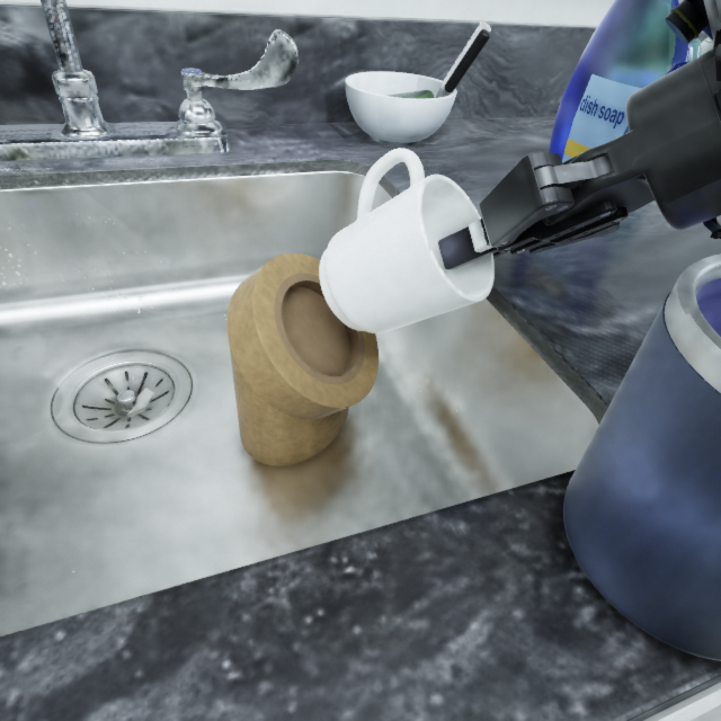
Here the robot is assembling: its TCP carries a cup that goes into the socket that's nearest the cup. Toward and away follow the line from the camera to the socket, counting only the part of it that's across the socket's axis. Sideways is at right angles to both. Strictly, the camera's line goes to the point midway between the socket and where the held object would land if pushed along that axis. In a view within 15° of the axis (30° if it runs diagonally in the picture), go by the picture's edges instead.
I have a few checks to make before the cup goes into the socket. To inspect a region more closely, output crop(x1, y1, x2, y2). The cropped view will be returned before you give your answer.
crop(180, 140, 500, 460)
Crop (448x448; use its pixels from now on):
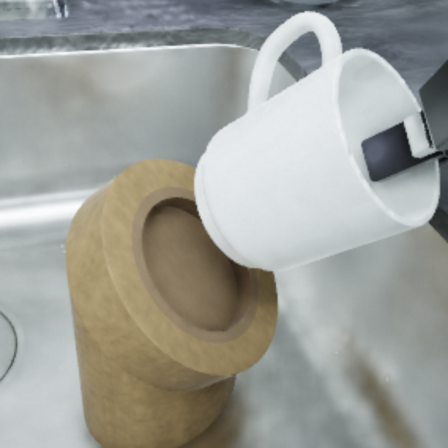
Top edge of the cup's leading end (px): (211, 147)
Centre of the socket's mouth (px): (199, 263)
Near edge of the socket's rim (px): (156, 290)
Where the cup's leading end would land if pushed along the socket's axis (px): (198, 232)
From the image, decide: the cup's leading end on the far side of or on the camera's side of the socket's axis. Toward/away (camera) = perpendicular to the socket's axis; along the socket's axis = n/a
Far side
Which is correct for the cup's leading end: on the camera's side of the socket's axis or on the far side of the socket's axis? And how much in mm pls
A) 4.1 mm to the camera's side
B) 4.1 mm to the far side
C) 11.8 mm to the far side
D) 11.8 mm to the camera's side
C
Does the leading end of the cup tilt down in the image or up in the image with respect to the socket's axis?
Up
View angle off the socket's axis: 50°
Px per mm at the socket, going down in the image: 1.9
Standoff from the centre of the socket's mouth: 32.6 mm
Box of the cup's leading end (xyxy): [192, 145, 283, 268]
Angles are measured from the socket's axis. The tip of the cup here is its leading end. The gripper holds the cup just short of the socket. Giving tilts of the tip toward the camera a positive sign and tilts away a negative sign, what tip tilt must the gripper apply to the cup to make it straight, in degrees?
+4°
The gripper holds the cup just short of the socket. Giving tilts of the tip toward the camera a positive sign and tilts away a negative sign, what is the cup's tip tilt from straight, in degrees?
-4°
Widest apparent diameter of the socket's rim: 145 px
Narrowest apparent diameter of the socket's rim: 93 px
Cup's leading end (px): (241, 206)
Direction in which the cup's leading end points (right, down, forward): [-0.72, 0.24, 0.65]
